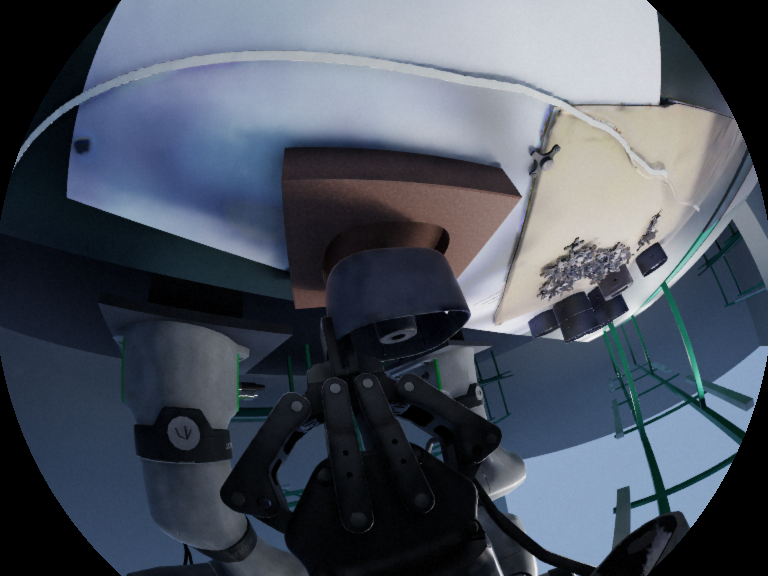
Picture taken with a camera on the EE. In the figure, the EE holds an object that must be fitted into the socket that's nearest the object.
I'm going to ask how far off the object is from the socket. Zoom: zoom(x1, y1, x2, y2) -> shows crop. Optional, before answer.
zoom(280, 170, 500, 390)
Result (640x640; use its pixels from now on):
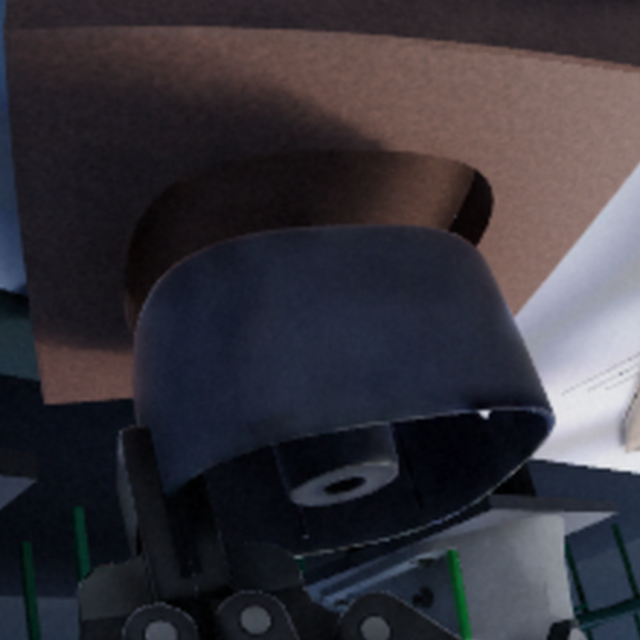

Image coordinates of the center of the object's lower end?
[301, 324]

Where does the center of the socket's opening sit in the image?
[305, 272]

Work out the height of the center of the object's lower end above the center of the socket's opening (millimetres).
13.4

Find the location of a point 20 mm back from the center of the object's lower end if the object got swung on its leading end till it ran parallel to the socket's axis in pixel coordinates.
[320, 402]

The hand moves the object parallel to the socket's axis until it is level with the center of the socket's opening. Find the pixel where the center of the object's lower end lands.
[290, 276]

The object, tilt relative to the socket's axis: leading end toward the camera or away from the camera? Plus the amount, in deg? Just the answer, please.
1 degree away

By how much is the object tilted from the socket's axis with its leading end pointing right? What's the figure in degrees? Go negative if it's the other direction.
-1
